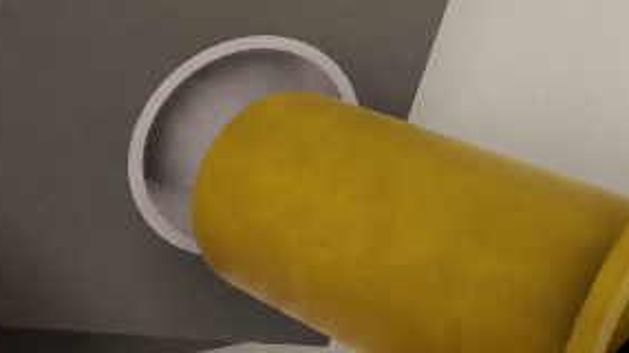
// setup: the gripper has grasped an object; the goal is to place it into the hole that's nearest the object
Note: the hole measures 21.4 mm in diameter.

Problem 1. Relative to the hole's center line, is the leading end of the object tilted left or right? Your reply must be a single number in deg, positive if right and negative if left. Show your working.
Leading end at [281, 188]
30 mm back along its center line: [473, 271]
If it were straight, that would be at [412, 331]
The difference has a component of 70.0 px right
At about 11.6 px/mm, that's 70.0 / 11.6 = 6.0 mm
Its tail end leans asin(6.0 / 30) = 12° that way, so its leading end points left
Final answer: -12
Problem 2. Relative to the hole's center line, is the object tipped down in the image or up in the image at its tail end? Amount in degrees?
up, 6°
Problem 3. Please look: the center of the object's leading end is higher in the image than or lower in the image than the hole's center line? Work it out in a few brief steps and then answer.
Leading end at [281, 188], hole at [249, 147]
Gap along the axis ≈ 8.6 mm
Pushed straight in, it lands at [252, 156]
Its miss has a component of 8.9 px down in the image
Scale that way ≈ 8.87 px/mm
Offset = 8.9 / 8.87 = 1.0 mm
Final answer: lower
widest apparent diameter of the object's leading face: 211 px
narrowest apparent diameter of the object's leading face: 169 px
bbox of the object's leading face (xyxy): [186, 88, 368, 289]
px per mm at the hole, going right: 9.9
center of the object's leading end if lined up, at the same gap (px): [279, 180]
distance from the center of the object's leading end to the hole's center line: 1.0 mm
